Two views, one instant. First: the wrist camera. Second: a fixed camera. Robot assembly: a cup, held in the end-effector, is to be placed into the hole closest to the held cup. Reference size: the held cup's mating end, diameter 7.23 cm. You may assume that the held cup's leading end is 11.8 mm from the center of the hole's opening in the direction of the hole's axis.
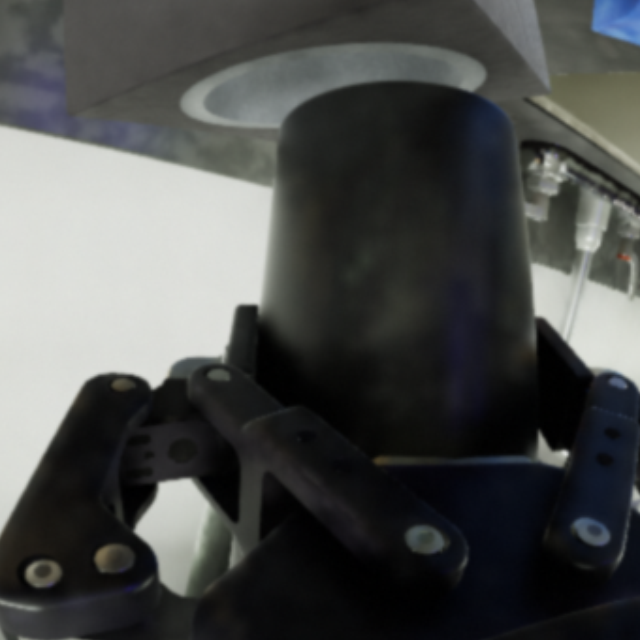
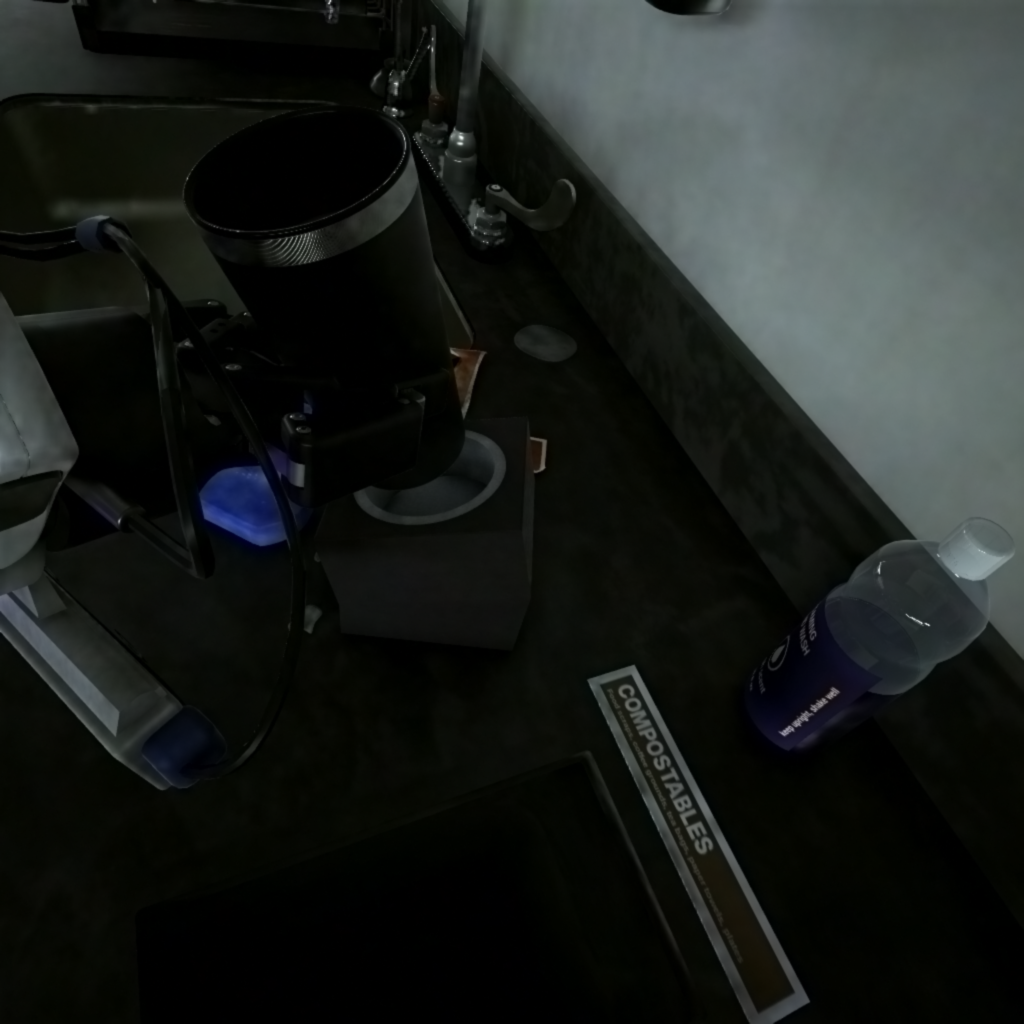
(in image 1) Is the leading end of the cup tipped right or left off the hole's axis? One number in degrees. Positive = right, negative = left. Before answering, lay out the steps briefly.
Leading end at [396, 132]
50 mm back along its center line: [397, 302]
If it were straight, that would be at [413, 302]
The difference has a component of 17.8 px left
At about 3.51 px/mm, that's 17.8 / 3.51 = 5.1 mm
Its rear end leans asin(5.1 / 50) = 6° that way, so its leading end points right
So: 6

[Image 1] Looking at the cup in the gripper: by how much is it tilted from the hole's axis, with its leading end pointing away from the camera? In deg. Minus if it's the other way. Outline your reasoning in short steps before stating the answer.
If it were straight, the cup would be seen about 80° from end-on
It's seen about 66° from end-on
Its rear end leans 80 - 66 = 14° toward the camera, so its leading end points away from the camera
So: 14

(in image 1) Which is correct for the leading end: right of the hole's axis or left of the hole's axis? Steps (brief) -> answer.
Leading end at [396, 132], hole at [333, 94]
Gap along the axis ≈ 11.8 mm
Pushed straight in, it lands at [391, 93]
Its miss has a component of 57.7 px right
Scale that way ≈ 3.43 px/mm
Offset = 57.7 / 3.43 = 16.8 mm
So: Right

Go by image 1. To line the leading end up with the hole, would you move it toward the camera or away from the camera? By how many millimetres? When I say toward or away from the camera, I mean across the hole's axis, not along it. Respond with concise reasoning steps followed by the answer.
Image 1: leading end at [396, 132], hole at [333, 94]
Image 2: leading end at [406, 443], hole at [429, 472]
Let g be the gap along the axis, d the offset away from image 1's camera, and s the offset to the right in image 1
s ≈ 16.8 mm
In image 1 it looks 12.7 mm out along the axis: 0.97 g + 0.25 d - 0.01 s = 12.7
In image 2 it looks -8.7 mm across the axis (right is positive): 0.66 d - 0.75 s = -8.7
Solving: g = 11.7 mm, d = 5.9 mm
So: 5.9 mm toward
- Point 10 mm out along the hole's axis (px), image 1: [337, 128]
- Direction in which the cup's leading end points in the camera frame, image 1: [0.05, -0.99, 0.14]
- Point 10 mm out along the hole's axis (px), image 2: [426, 458]
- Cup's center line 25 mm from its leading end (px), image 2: [395, 414]
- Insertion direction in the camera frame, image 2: [0.11, 0.75, 0.66]
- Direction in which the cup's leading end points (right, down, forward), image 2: [0.12, 0.55, 0.82]
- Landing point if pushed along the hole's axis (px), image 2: [411, 460]

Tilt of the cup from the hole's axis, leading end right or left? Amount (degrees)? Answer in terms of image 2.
5 degrees right

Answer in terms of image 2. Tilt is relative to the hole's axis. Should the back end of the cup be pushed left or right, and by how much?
Right, 5°
